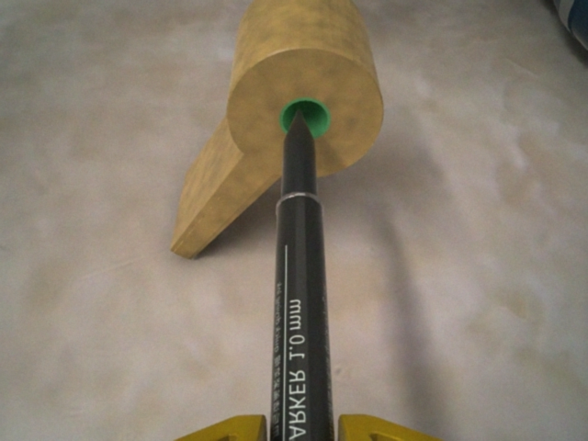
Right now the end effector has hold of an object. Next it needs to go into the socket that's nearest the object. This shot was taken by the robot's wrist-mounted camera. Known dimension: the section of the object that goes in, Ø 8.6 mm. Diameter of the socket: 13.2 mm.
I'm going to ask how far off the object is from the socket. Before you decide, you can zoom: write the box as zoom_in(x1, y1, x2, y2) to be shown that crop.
zoom_in(250, 40, 430, 220)
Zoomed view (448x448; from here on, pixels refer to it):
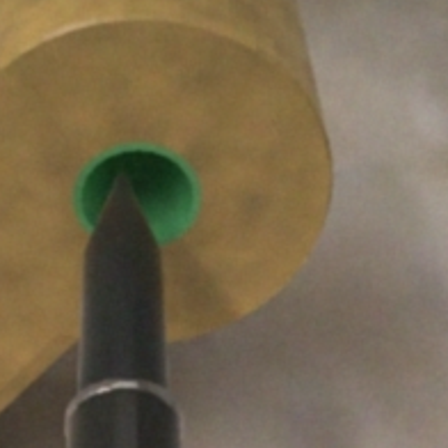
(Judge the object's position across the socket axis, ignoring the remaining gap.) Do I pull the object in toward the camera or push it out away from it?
Push it out away from the camera, 6 mm.
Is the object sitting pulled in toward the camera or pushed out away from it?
Pulled in toward the camera, 6 mm.
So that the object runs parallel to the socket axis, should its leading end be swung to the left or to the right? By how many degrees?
1 deg left
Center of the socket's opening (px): [137, 198]
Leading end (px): [121, 172]
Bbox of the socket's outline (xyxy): [80, 150, 193, 244]
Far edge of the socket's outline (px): [138, 244]
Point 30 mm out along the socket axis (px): [143, 369]
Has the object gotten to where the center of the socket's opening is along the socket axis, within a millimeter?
No
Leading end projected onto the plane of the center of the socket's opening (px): [121, 158]
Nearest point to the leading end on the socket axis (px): [137, 213]
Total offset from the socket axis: 6 mm
